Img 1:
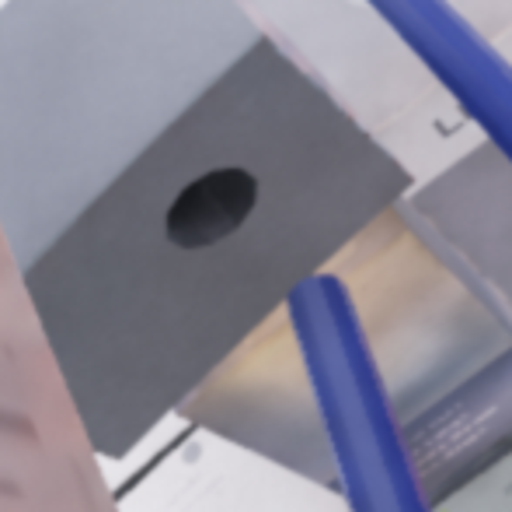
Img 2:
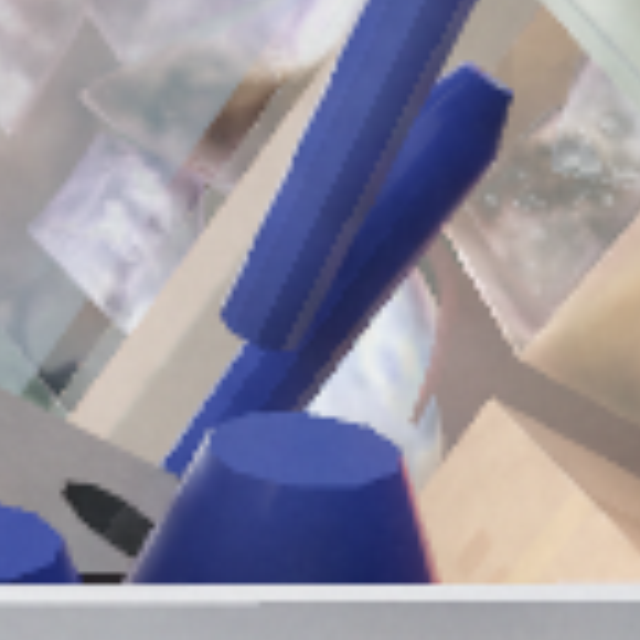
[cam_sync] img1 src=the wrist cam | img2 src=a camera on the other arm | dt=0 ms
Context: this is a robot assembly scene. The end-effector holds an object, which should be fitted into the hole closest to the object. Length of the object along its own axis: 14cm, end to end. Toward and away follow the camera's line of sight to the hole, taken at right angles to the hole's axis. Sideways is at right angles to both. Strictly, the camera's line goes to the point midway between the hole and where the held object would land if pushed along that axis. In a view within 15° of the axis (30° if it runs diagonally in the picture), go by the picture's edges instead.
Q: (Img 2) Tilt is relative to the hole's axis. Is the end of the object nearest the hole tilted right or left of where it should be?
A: right
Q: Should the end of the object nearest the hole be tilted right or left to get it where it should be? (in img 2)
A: left
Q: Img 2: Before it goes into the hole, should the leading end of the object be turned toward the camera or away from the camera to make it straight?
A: toward
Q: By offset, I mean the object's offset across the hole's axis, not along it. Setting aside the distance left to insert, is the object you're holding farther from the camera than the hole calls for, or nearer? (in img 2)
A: Farther
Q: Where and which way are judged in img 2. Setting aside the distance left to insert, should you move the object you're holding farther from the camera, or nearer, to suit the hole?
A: Nearer
